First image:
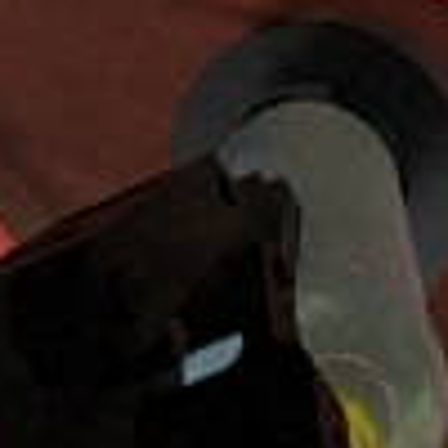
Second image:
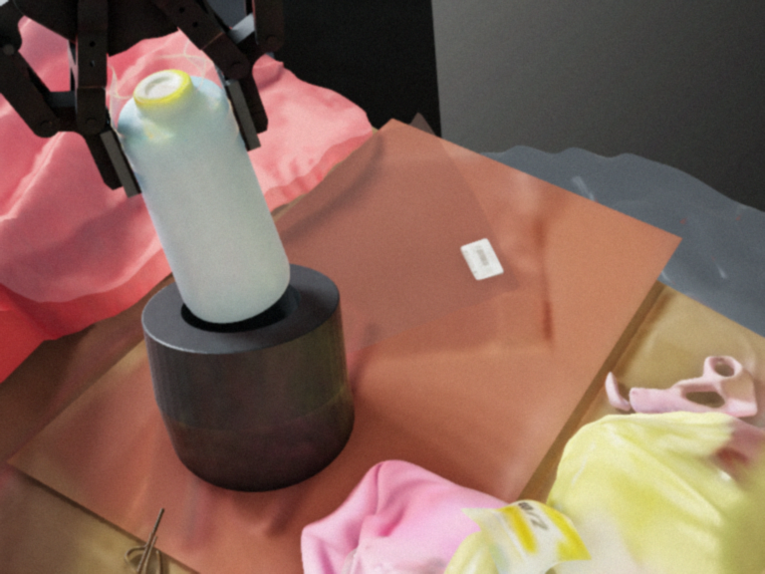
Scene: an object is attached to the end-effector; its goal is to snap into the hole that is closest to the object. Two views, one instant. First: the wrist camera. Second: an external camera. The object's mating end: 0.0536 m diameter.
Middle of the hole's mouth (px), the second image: (240, 304)
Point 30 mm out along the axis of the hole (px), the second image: (232, 248)
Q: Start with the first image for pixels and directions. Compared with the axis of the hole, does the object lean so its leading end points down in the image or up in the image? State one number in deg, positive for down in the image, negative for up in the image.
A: -6
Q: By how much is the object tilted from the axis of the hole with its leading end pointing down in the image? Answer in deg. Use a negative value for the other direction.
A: -6
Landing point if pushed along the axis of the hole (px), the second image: (241, 304)
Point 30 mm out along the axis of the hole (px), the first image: (284, 206)
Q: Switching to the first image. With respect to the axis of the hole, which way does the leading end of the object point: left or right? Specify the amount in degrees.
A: 16° left
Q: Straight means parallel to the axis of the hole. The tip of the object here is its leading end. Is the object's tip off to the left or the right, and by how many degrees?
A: The left, 16°
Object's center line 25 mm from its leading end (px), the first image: (305, 220)
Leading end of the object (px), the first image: (305, 185)
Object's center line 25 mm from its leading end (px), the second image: (223, 249)
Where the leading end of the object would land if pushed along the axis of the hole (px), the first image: (313, 177)
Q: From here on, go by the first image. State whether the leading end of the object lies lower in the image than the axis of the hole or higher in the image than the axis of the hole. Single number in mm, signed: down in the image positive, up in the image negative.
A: -0.1
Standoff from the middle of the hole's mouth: 8.9 mm
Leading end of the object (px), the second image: (238, 287)
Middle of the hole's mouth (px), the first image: (313, 177)
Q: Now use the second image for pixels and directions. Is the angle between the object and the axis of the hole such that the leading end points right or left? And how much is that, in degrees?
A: 10° right
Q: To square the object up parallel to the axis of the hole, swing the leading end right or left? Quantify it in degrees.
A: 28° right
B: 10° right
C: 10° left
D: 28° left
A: C
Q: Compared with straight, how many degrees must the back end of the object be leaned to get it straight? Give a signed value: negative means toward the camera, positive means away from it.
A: +14°
